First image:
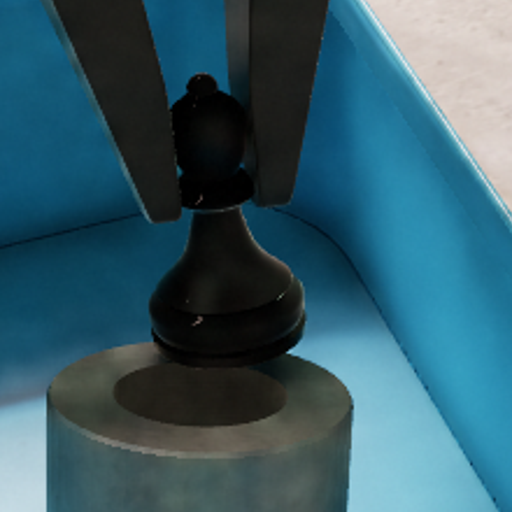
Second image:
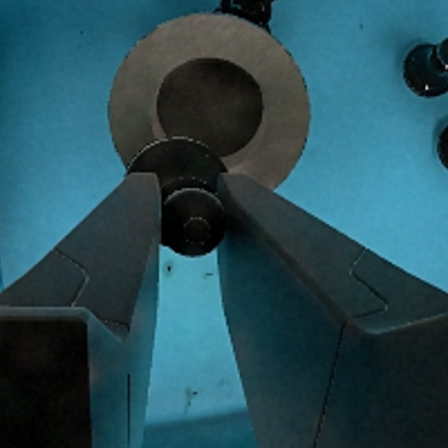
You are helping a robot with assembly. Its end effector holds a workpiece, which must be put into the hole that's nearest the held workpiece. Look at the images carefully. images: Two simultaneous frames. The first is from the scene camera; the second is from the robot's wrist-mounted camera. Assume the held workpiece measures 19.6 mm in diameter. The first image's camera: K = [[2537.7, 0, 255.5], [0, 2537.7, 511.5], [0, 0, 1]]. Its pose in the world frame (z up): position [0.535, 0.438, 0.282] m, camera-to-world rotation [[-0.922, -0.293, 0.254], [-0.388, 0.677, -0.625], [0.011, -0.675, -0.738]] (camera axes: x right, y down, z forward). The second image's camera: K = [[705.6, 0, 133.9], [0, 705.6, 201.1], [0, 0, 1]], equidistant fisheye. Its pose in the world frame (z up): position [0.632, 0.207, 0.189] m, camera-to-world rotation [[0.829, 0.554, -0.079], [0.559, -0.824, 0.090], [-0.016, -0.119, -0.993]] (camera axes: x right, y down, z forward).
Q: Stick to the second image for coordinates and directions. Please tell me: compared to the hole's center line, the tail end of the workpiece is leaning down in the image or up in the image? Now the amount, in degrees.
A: up, 4.4°
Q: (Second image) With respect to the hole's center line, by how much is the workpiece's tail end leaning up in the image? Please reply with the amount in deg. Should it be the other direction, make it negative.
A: 4.4
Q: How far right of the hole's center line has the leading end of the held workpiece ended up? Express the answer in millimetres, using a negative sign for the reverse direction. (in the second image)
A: -5.8
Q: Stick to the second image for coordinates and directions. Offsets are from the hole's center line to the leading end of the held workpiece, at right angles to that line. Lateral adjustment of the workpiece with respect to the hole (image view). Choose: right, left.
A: Right
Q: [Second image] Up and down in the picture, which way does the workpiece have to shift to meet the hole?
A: Up
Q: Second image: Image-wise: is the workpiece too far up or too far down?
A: Too far down
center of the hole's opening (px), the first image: (200, 393)
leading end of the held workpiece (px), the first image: (230, 336)
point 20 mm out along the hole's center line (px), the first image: (205, 236)
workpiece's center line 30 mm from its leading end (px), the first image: (205, 113)
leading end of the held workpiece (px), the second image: (175, 188)
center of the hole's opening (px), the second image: (209, 115)
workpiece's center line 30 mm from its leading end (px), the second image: (193, 225)
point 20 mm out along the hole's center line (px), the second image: (207, 134)
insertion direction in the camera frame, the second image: [0.12, -0.27, 0.96]
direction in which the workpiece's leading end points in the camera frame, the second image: [-0.03, -0.19, 0.98]
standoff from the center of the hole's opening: 2.3 mm
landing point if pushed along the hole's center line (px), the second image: (176, 185)
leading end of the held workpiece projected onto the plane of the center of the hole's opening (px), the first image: (229, 352)
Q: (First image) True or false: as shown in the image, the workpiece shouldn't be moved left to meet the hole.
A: False
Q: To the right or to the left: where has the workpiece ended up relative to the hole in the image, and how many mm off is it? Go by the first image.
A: To the right, 3.4 mm
